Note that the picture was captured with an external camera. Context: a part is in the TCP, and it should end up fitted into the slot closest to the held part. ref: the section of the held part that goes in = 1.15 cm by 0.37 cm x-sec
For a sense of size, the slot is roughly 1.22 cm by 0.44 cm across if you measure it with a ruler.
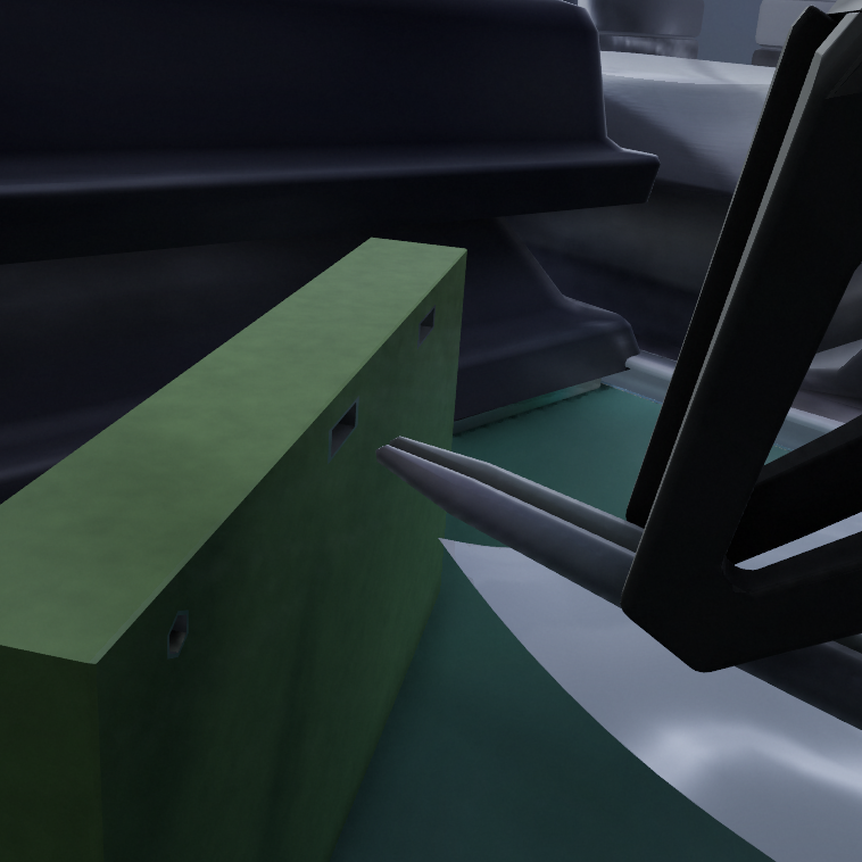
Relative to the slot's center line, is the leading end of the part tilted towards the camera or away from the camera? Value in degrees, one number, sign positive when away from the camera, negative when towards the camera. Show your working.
If it were straight, the part would be seen about 77° from end-on
It's seen about 81° from end-on
Its back end leans 81 - 77 = 4° away from the camera, so its leading end points towards the camera
So: -4
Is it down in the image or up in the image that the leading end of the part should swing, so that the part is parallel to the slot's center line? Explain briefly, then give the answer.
Leading end at (381, 445)
50 mm back along its center line: (695, 596)
If it were straight, that would be at (724, 499)
The difference has a component of 101.5 px down in the image
At about 7.19 px/mm, that's 101.5 / 7.19 = 14.1 mm
Its back end leans asin(14.1 / 50) = 16° that way, so its leading end points up in the image
So: down
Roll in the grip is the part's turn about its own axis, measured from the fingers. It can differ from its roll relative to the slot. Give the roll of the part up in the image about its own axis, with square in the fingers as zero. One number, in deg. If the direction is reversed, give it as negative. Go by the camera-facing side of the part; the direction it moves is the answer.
7
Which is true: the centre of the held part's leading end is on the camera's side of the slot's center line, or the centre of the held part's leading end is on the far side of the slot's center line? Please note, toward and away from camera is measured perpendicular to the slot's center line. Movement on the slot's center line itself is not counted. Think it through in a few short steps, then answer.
Leading end at (381, 445), slot at (344, 428)
Gap along the axis ≈ 7.1 mm
Pushed straight in, it lands at (336, 438)
Its miss has a component of 6.2 px towards the camera
Scale that way ≈ 1.75 px/mm
Offset = 6.2 / 1.75 = 3.5 mm
So: camera's side
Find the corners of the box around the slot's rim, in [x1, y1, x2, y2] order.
[330, 401, 356, 457]
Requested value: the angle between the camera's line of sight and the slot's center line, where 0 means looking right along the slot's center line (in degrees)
75°
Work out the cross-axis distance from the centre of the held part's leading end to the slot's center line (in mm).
3.9 mm
